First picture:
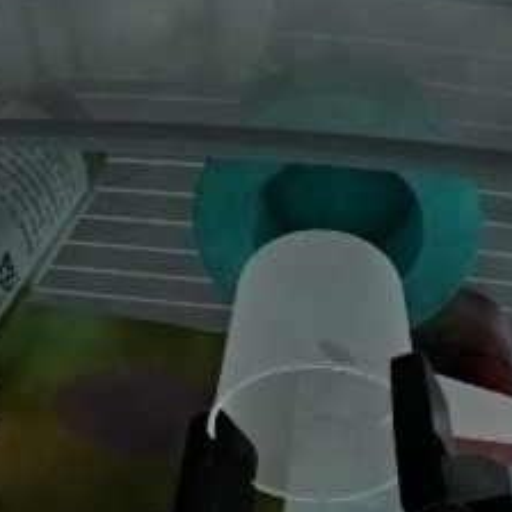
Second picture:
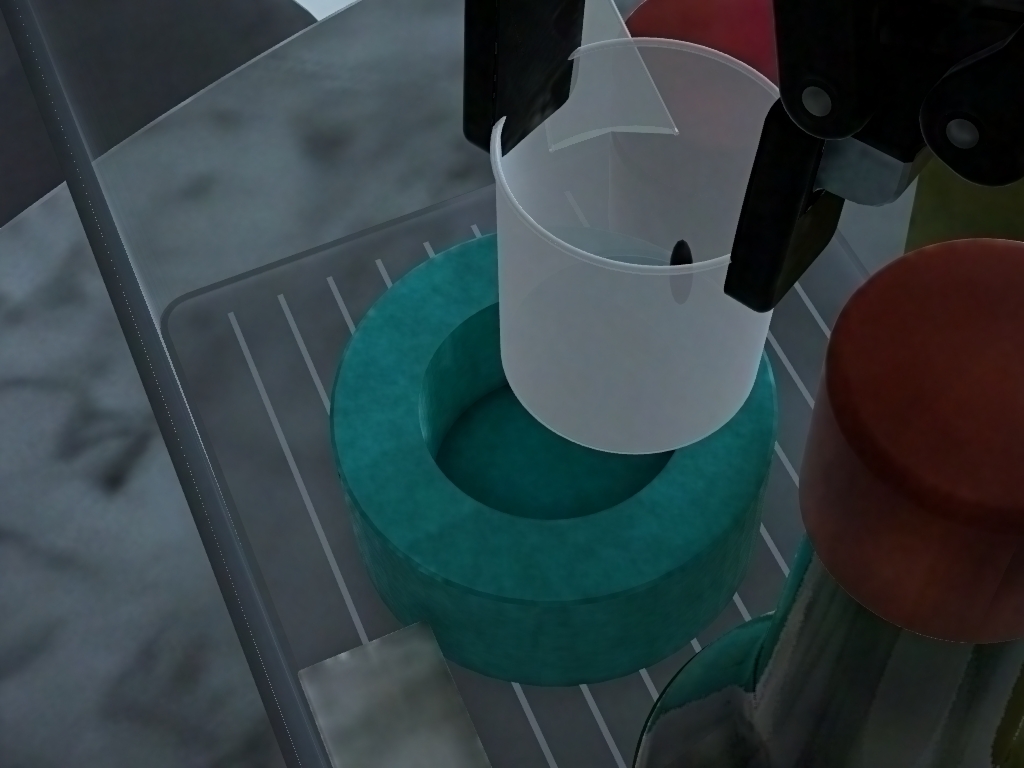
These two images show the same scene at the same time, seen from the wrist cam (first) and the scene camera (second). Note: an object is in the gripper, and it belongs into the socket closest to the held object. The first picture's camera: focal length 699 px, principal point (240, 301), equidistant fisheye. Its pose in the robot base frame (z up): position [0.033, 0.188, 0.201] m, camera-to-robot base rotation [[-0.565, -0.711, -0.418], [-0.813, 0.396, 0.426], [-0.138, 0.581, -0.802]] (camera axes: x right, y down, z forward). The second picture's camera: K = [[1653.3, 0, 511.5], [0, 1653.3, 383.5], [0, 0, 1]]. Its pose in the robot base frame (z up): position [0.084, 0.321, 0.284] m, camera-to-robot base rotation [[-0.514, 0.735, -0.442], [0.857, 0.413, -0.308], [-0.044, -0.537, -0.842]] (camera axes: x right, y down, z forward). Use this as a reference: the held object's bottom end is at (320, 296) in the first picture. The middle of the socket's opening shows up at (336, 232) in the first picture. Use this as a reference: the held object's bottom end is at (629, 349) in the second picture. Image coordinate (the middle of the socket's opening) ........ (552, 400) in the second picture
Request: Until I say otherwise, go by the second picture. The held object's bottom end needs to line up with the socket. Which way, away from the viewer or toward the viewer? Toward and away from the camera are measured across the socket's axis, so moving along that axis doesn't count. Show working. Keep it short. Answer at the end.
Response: The second picture: leading end at (629, 349), socket at (552, 400)
The first picture: leading end at (320, 296), socket at (336, 232)
Let g be the gap along the axis, d the offset away from the second picture's camera, and s the offset to the right in the second picture
s ≈ 13.3 mm
In the second picture it looks 8.0 mm out along the axis: 0.53 g + 0.85 d - 0.04 s = 8.0
In the first picture it looks -3.6 mm across the axis (right is positive): 0.89 d - 0.46 s = -3.6
Solving: g = 11.6 mm, d = 2.8 mm
So: toward

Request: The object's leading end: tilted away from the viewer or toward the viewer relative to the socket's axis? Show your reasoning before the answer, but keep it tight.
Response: Leading end at (629, 349)
30 mm back along its center line: (642, 233)
If it were straight, that would be at (632, 242)
The difference has a component of 9.3 px away from the viewer
At about 5.13 px/mm, that's 9.3 / 5.13 = 1.8 mm
Its back end leans asin(1.8 / 30) = 3° that way, so its leading end points toward the viewer
So: toward

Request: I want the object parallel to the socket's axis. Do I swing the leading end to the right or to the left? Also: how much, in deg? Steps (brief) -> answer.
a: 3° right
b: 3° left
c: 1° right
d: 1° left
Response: Leading end at (629, 349)
30 mm back along its center line: (642, 233)
If it were straight, that would be at (632, 242)
The difference has a component of 10.4 px to the right
At about 6.45 px/mm, that's 10.4 / 6.45 = 1.6 mm
Its back end leans asin(1.6 / 30) = 3° that way, so its leading end points to the left
So: a

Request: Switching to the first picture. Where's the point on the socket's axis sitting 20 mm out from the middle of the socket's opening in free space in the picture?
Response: (334, 273)

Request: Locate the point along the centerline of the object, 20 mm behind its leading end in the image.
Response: (318, 348)

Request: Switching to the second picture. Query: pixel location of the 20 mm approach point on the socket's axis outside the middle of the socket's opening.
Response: (549, 336)

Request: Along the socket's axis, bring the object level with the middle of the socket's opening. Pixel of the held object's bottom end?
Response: (628, 386)

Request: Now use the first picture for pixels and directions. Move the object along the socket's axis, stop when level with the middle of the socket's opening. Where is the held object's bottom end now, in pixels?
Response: (322, 272)
